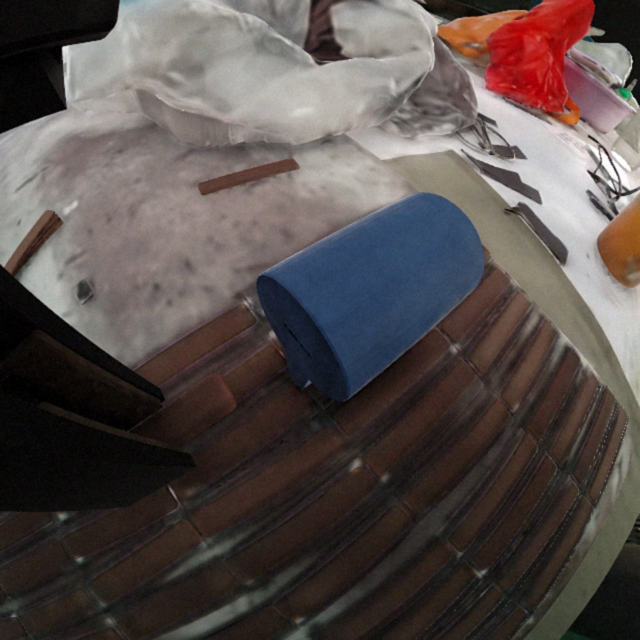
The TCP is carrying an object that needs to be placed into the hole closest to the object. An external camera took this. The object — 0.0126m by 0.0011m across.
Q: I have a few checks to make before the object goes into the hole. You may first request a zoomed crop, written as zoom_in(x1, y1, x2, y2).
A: zoom_in(140, 250, 370, 480)
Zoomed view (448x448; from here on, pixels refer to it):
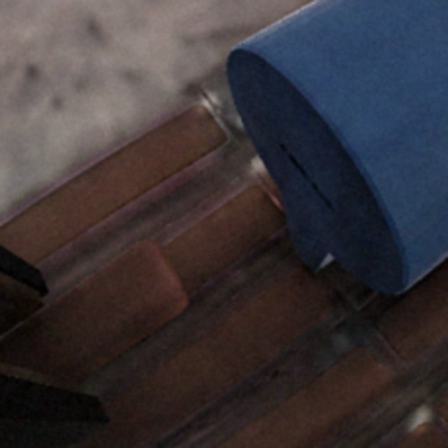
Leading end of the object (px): x=171, y=266
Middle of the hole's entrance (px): x=307, y=177
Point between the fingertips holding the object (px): x=1, y=384
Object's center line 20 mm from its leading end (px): x=55, y=343
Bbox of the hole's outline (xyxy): [278, 142, 336, 215]
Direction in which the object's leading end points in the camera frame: [0.82, -0.55, 0.19]
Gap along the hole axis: 22.8 mm
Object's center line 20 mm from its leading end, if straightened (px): x=50, y=347
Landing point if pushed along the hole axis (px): x=308, y=173
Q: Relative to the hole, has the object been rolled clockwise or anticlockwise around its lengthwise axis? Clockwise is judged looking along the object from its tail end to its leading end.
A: Anticlockwise
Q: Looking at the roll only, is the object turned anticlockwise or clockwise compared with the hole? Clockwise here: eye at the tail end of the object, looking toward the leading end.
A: Anticlockwise
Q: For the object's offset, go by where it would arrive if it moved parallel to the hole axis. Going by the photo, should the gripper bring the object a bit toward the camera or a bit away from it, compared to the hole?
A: A bit away from the camera, 2.0 mm.
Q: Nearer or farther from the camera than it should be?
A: nearer
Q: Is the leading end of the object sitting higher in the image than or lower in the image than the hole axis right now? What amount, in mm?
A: Higher, 0.3 mm
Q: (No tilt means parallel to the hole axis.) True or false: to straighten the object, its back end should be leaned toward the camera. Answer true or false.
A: true
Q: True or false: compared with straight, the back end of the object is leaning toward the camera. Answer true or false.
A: false
